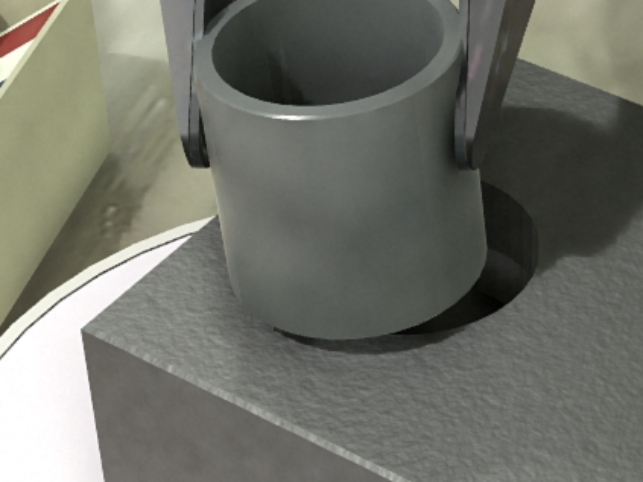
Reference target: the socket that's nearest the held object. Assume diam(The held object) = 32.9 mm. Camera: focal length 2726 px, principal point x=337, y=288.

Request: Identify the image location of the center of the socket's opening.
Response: x=410, y=248

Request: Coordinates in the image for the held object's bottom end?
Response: x=358, y=260

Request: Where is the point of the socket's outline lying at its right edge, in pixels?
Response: x=540, y=241

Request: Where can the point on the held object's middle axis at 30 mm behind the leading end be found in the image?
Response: x=330, y=61

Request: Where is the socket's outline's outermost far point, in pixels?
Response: x=404, y=169

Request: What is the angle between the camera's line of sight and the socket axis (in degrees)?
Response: 50.4°

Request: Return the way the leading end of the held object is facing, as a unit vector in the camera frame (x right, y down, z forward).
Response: [0.12, 0.79, 0.60]

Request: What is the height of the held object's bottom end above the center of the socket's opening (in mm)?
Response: 3 mm

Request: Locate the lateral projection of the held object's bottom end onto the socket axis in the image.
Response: x=409, y=229

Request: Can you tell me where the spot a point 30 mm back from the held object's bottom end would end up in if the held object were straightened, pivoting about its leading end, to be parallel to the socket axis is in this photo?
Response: x=345, y=68

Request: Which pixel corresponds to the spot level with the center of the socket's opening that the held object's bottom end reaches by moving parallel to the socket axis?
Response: x=359, y=279

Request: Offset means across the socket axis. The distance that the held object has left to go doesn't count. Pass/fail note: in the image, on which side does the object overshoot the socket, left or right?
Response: Left

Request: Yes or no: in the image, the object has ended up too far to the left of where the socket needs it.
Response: Yes

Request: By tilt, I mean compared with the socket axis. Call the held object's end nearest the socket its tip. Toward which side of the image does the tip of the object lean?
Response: Right

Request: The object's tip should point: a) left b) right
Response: a

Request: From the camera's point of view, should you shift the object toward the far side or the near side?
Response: The far side

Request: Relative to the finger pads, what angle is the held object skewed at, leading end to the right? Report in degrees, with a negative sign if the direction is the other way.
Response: +0.1

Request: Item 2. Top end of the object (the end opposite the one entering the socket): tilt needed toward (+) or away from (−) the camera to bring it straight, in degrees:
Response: 3.4°

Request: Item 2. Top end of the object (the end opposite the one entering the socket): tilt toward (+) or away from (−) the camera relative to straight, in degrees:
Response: -3.4°

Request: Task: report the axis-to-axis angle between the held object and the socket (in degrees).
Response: 4.8°
